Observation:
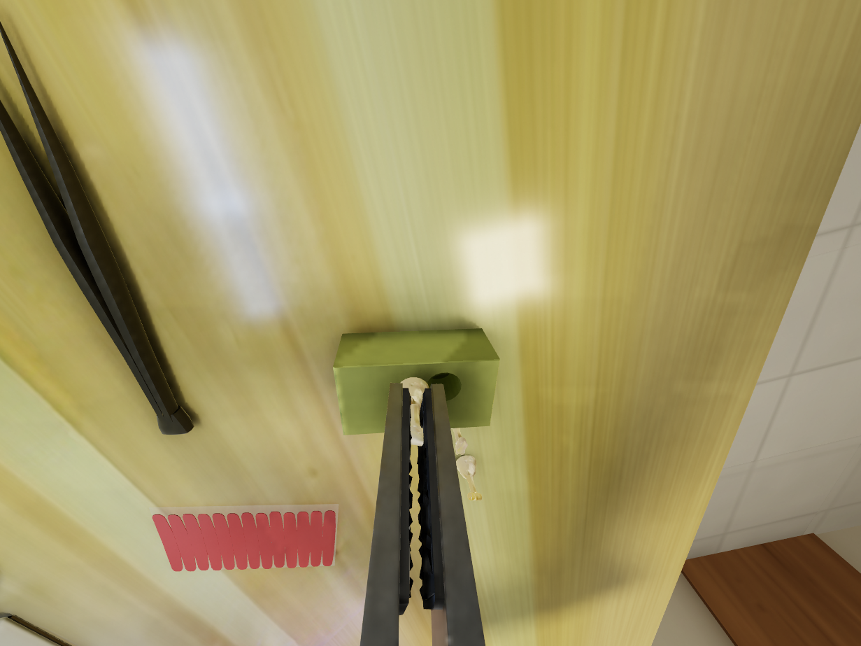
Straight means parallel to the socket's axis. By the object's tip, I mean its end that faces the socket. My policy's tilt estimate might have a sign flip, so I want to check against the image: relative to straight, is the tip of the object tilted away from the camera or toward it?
The tip is tilted away from the camera.
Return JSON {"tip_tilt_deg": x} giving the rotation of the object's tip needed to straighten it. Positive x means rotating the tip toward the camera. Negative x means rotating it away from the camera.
{"tip_tilt_deg": 2}
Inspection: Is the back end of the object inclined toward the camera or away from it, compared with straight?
The back end is inclined 2° toward the camera.
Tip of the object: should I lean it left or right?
Left.
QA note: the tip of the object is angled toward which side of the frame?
Right
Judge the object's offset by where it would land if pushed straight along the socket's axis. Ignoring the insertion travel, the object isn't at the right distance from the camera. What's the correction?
Move it farther from the camera.
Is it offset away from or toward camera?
Toward
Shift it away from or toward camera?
Away
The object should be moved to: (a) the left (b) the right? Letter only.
b
